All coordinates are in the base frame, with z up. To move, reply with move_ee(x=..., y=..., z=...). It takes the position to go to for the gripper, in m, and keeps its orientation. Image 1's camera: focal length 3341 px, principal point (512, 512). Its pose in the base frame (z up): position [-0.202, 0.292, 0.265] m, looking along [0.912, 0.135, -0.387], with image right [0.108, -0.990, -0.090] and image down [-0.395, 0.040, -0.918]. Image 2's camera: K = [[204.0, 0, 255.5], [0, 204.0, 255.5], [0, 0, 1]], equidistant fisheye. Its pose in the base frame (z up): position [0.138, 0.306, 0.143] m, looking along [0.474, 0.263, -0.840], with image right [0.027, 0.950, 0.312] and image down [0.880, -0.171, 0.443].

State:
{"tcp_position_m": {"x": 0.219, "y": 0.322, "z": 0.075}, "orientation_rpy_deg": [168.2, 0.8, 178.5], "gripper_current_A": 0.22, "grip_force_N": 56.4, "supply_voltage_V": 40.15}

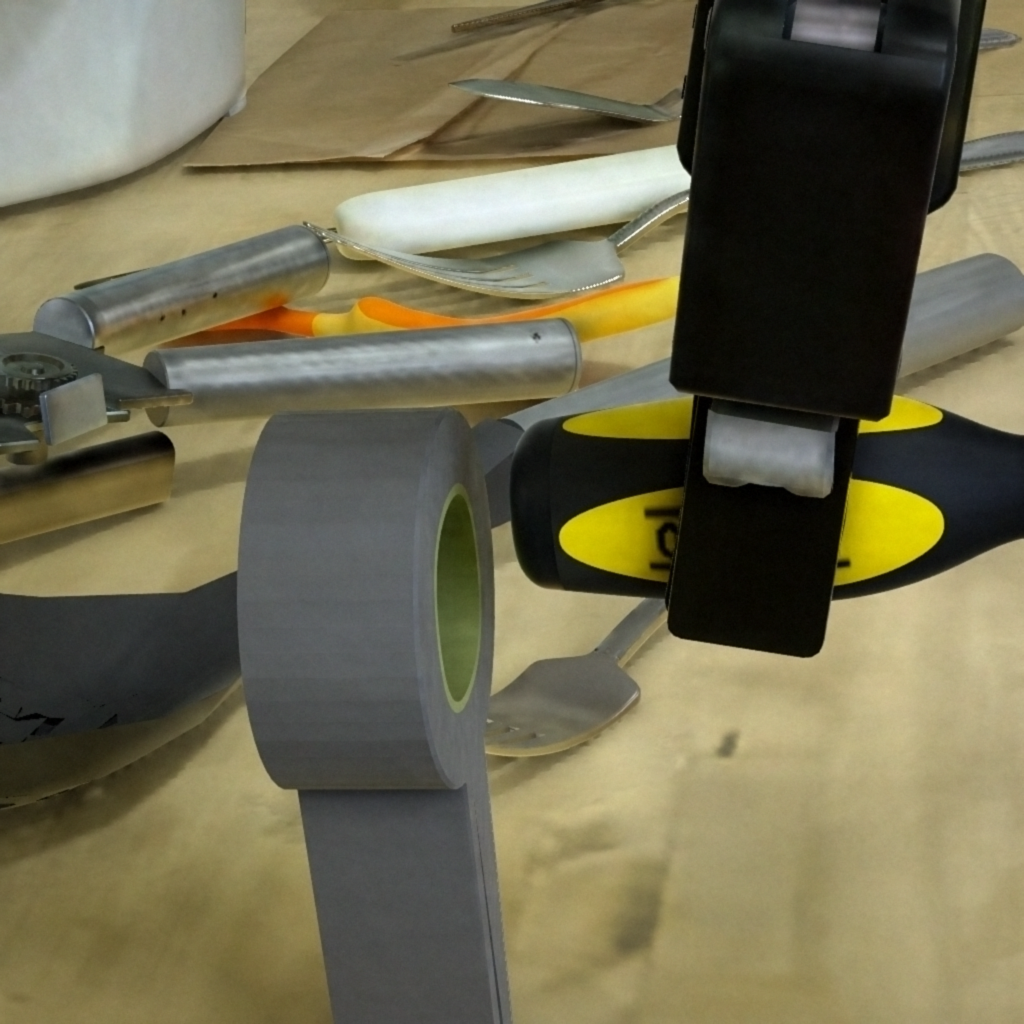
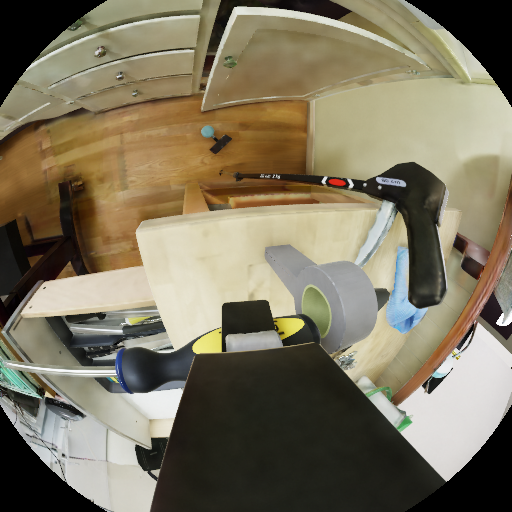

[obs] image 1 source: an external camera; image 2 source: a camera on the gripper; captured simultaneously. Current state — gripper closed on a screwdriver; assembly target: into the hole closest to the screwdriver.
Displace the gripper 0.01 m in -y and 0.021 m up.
move_ee(x=0.219, y=0.312, z=0.096)
